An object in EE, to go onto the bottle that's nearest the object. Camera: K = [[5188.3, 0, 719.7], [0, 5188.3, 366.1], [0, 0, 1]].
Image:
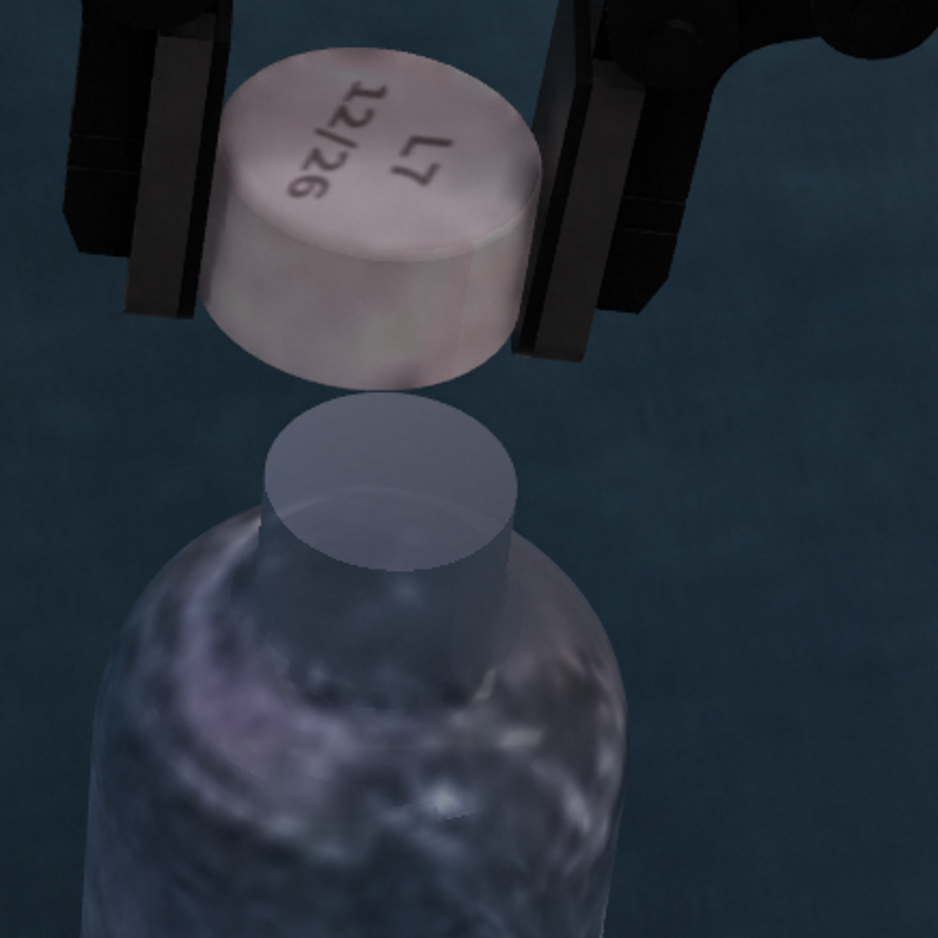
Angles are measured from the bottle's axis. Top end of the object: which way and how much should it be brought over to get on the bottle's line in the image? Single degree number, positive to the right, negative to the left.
-3°
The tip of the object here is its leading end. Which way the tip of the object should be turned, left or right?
It should be turned to the right.
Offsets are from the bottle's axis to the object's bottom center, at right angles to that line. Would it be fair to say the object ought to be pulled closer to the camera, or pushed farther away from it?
pushed
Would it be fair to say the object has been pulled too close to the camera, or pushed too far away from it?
pulled
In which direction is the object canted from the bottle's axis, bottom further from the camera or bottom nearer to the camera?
Nearer
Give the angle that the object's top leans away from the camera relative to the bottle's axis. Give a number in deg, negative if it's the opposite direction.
3
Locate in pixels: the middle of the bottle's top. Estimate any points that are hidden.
(390, 479)
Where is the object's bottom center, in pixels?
(357, 283)
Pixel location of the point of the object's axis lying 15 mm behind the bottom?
(376, 164)
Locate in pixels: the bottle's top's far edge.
(398, 391)
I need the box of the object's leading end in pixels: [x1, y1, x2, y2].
[193, 178, 519, 392]
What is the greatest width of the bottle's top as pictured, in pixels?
251 px
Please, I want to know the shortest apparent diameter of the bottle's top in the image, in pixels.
175 px
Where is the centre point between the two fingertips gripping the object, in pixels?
(362, 232)
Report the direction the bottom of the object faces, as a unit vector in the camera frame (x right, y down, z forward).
[-0.17, 0.75, 0.64]
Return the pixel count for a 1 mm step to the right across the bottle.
9.7
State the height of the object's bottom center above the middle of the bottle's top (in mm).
31 mm
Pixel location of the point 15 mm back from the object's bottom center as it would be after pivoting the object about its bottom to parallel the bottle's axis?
(368, 168)
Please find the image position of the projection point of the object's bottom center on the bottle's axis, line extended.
(413, 253)
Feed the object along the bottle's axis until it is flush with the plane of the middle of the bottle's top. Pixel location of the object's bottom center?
(337, 509)
